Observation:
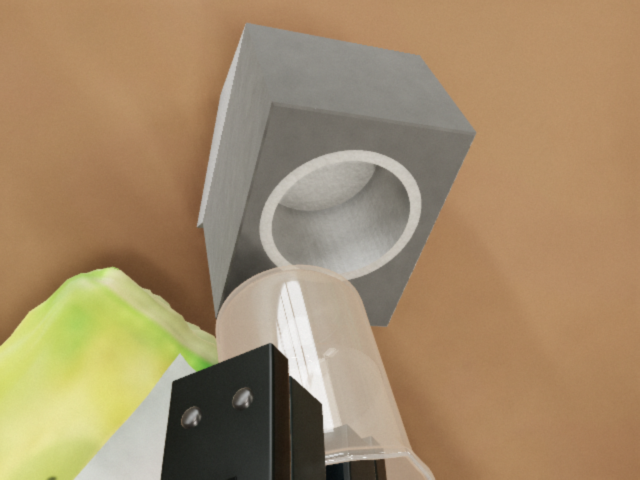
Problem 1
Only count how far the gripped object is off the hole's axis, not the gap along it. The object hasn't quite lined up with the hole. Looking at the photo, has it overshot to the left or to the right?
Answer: It has overshot to the left.
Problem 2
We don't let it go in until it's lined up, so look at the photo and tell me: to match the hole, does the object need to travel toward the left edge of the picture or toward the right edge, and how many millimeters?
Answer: Toward the right edge, 19 mm
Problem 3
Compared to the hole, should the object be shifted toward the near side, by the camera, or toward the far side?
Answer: Toward the far side, 5 mm.
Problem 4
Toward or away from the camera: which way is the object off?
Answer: Toward the camera
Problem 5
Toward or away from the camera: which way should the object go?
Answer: Away from the camera
